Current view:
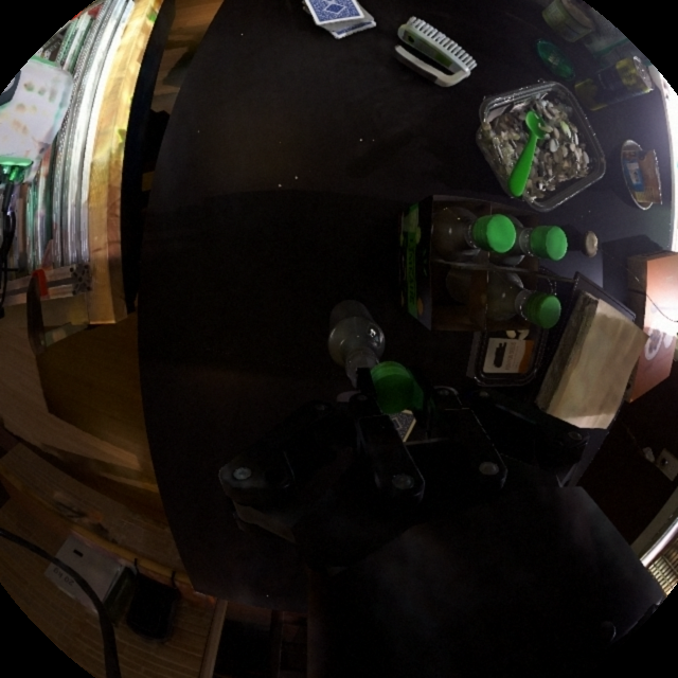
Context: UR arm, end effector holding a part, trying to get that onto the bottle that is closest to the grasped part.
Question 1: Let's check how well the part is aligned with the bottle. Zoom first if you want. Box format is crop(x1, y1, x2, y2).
crop(330, 310, 440, 420)
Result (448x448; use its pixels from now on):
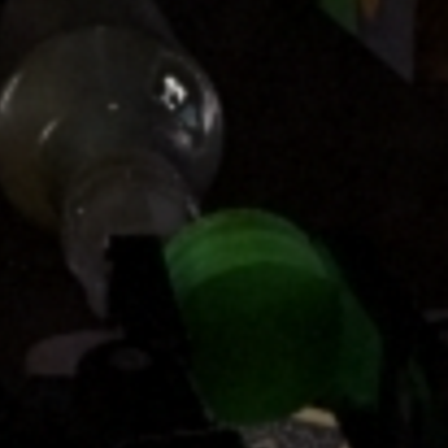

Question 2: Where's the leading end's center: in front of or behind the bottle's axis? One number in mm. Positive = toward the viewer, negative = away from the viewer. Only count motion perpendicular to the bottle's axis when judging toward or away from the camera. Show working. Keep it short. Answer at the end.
Leading end at (235, 289), bottle at (143, 277)
Gap along the axis ≈ 21.7 mm
Pushed straight on, it lands at (210, 228)
Its miss has a component of 24.7 px toward the viewer
Scale that way ≈ 5.59 px/mm
Offset = 24.7 / 5.59 = 4.4 mm
Answer: 4.4

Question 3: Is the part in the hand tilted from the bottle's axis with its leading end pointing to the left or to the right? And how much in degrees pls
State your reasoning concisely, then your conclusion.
Leading end at (235, 289)
10 mm back along its center line: (248, 321)
If it were straight, that would be at (248, 321)
The difference has a component of 0.3 px to the left
At about 7.39 px/mm, that's 0.3 / 7.39 = 0.0 mm
Its tail end leans asin(0.0 / 10) = 0° that way
Answer: 0 degrees

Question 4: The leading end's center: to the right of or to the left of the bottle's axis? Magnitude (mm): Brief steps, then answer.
Leading end at (235, 289), bottle at (143, 277)
Gap along the axis ≈ 21.7 mm
Pushed straight on, it lands at (210, 228)
Its miss has a component of 78.4 px to the right
Scale that way ≈ 6.24 px/mm
Offset = 78.4 / 6.24 = 12.6 mm
Answer: Right, 12.6 mm

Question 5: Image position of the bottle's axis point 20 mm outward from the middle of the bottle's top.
(159, 336)

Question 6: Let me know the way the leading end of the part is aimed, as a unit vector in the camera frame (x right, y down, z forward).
[-0.02, -0.31, 0.95]

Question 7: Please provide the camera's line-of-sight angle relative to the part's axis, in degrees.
28 degrees

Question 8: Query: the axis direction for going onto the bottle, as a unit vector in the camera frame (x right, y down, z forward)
[-0.03, -0.31, 0.95]
